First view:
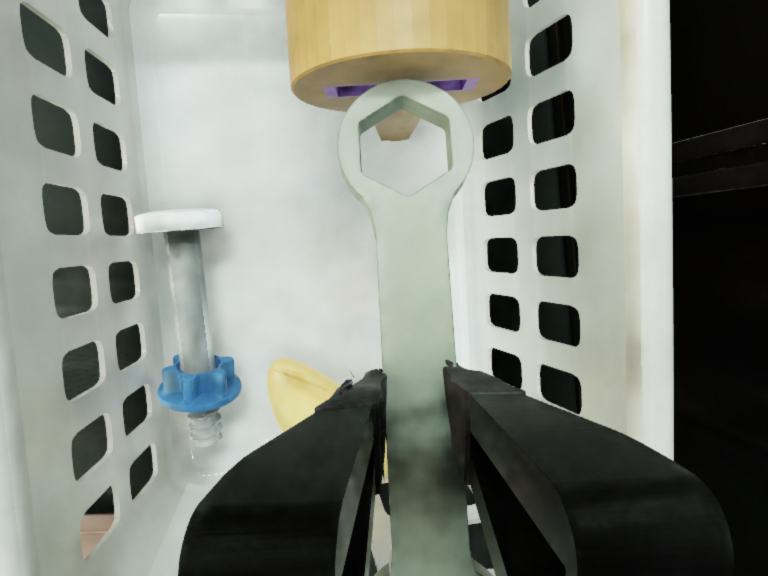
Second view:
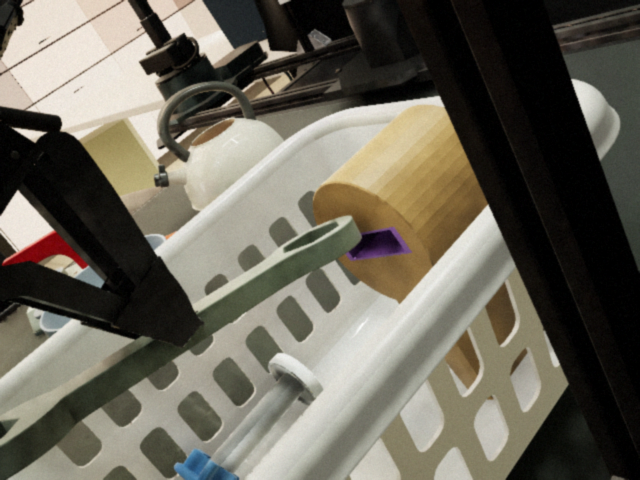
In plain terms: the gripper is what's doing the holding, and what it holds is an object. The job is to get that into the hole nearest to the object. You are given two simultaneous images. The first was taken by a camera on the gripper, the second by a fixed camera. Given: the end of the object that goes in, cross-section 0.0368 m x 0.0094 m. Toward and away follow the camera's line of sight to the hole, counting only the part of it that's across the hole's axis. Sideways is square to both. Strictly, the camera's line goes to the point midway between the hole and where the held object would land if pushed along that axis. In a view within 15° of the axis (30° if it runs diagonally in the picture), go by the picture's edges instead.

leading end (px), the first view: (401, 86)
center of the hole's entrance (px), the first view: (400, 88)
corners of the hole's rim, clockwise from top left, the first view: (335, 86), (467, 79), (461, 89), (338, 96)
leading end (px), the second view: (349, 225)
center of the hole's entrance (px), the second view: (370, 245)
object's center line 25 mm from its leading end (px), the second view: (303, 254)
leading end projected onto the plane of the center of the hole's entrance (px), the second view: (353, 221)
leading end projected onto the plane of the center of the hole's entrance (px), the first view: (400, 76)

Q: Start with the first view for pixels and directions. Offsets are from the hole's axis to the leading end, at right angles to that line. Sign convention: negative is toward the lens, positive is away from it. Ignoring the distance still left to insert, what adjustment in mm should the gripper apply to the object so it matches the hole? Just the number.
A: 12.6

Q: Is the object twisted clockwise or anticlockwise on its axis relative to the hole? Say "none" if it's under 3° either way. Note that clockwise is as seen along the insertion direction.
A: none

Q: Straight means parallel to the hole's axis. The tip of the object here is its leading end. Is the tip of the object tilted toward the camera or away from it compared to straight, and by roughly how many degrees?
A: Away from the camera, 10.8°

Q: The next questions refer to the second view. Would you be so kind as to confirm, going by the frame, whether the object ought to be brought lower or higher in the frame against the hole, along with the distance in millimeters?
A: Lower, 12.1 mm

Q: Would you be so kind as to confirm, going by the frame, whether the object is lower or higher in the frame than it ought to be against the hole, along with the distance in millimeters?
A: Higher, 12.1 mm
